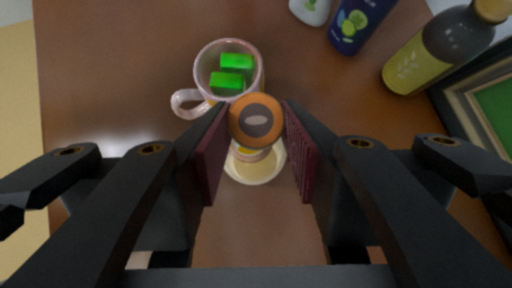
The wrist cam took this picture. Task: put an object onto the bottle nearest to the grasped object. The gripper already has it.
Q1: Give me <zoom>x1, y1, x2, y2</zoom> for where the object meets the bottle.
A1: <zoom>210, 90, 320, 200</zoom>
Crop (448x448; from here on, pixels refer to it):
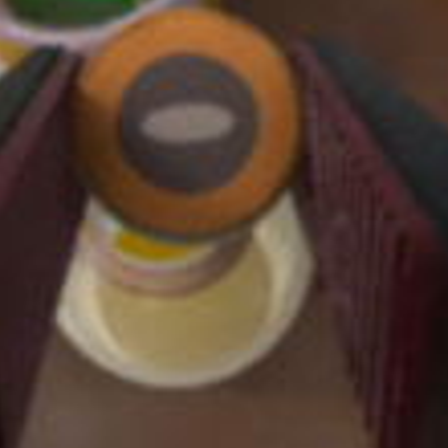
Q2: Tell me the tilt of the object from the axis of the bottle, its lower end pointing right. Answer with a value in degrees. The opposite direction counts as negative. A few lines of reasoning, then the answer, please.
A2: Lower end at [188, 140]
10 mm back along its center line: [187, 128]
If it were straight, that would be at [186, 118]
The difference has a component of 0.9 px right
At about 7.28 px/mm, that's 0.9 / 7.28 = 0.1 mm
Its rear end leans asin(0.1 / 10) = 1° that way, so its lower end points left
Answer: -1
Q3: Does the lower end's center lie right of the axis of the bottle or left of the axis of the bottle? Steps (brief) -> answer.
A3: Lower end at [188, 140], bottle at [162, 198]
Gap along the axis ≈ 24.9 mm
Pushed straight on, it lands at [191, 180]
Its miss has a component of 29.3 px right
Scale that way ≈ 5.55 px/mm
Offset = 29.3 / 5.55 = 5.3 mm
Answer: right
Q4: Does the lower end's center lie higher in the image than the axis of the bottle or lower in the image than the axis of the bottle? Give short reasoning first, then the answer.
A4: Lower end at [188, 140], bottle at [162, 198]
Gap along the axis ≈ 24.9 mm
Pushed straight on, it lands at [191, 180]
Its miss has a component of 17.8 px up in the image
Scale that way ≈ 5.41 px/mm
Offset = 17.8 / 5.41 = 3.3 mm
Answer: higher
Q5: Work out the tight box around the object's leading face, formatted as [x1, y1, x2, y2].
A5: [81, 34, 296, 247]
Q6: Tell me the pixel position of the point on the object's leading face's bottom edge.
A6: [188, 248]
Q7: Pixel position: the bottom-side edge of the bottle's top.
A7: [161, 291]
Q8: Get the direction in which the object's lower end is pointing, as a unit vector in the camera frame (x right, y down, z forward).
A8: [0.01, 0.06, 1.00]
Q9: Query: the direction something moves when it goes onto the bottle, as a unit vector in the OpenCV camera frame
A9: [0.02, 0.19, 0.98]
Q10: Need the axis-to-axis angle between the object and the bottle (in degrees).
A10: 7°
